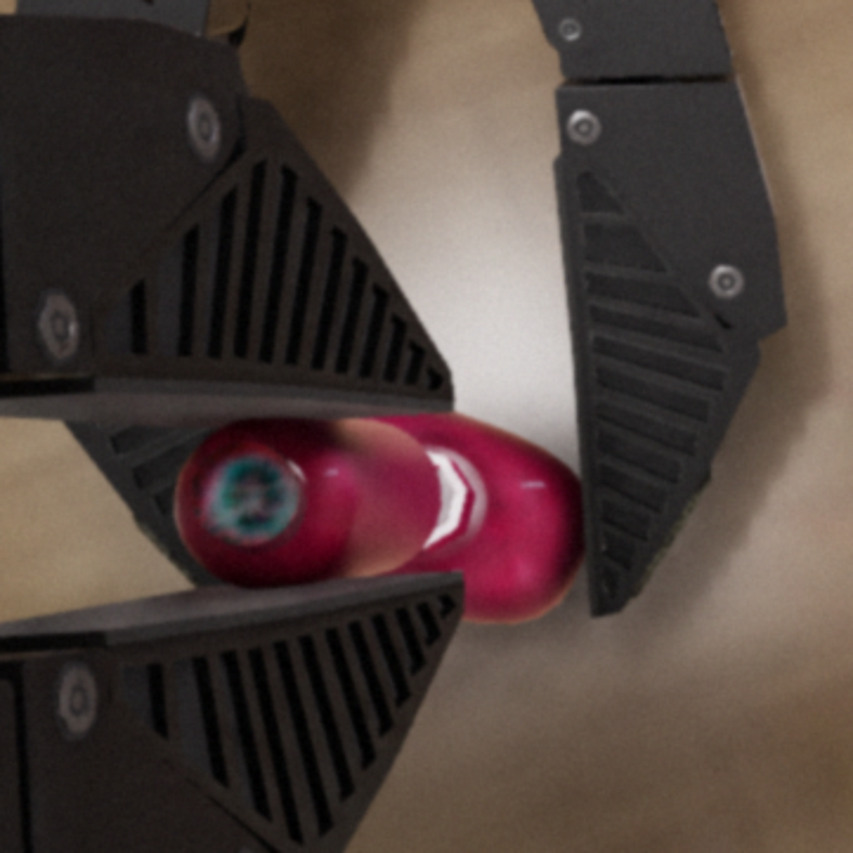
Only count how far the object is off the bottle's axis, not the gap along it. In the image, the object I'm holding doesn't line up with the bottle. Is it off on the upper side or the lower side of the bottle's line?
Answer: lower
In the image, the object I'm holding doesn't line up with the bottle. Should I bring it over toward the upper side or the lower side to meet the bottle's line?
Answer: upper
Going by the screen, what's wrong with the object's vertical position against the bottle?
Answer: It's low
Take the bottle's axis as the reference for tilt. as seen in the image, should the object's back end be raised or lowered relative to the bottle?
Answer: it should be raised.
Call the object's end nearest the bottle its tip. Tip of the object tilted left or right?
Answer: Right
